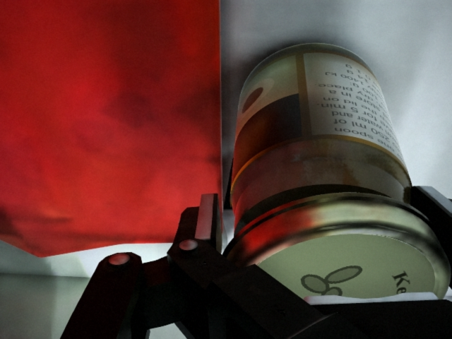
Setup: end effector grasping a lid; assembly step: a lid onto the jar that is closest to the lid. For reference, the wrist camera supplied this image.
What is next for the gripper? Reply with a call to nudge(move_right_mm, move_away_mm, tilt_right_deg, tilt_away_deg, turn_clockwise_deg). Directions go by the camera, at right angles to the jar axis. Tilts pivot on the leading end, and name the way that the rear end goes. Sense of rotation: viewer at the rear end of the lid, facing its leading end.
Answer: nudge(-0.5, 4.9, -7, 5, 0)
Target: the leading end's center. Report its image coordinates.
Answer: [326, 272]
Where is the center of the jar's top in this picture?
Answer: [322, 243]
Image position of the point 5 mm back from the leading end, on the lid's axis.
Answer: [329, 284]
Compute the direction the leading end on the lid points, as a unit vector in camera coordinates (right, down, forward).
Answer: [-0.02, -0.63, 0.77]
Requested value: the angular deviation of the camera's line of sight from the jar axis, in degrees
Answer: 56
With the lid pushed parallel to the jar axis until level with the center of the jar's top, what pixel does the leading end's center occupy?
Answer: [322, 236]
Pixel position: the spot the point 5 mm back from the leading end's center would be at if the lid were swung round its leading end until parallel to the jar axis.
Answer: [327, 285]
